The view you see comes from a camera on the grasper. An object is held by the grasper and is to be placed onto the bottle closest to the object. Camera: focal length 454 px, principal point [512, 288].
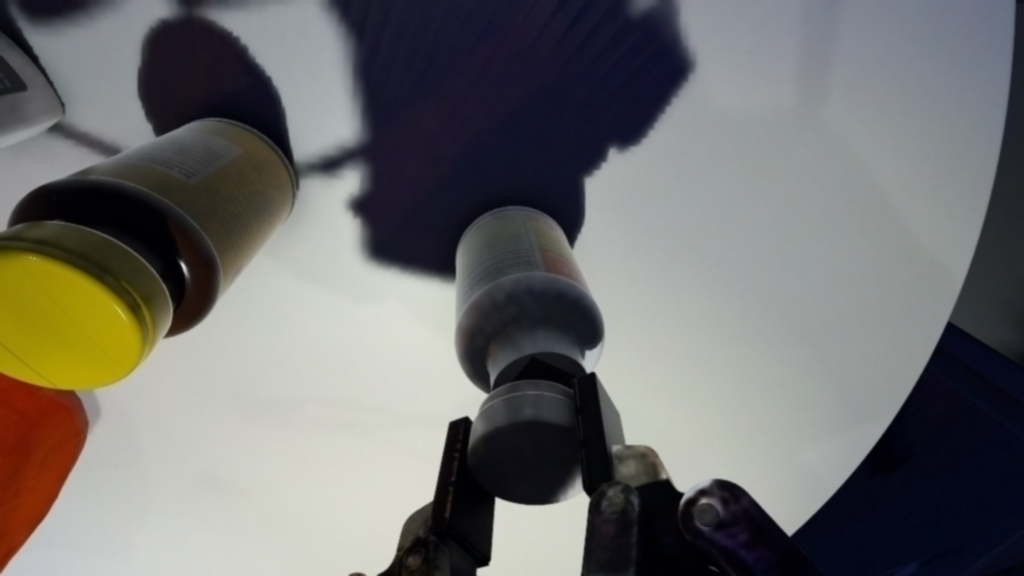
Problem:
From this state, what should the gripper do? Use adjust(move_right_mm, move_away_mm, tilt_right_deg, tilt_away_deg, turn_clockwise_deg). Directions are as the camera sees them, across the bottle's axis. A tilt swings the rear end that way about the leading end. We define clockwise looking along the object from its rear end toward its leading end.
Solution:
adjust(4.2, -7.4, 8, 0, 0)
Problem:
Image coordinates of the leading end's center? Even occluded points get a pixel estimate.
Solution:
[533, 421]
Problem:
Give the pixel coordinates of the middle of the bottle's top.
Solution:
[540, 390]
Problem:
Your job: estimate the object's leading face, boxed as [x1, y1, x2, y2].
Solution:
[477, 380, 590, 457]
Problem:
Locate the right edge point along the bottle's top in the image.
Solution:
[589, 380]
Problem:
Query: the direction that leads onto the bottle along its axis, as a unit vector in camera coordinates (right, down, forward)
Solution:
[-0.10, -0.52, 0.85]
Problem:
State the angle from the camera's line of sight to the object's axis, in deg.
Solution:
48.8°
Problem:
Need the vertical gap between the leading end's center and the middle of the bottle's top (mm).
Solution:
5.5 mm
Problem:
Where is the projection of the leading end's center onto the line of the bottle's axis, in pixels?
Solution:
[543, 402]
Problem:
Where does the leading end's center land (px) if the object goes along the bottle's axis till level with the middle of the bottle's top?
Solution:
[531, 408]
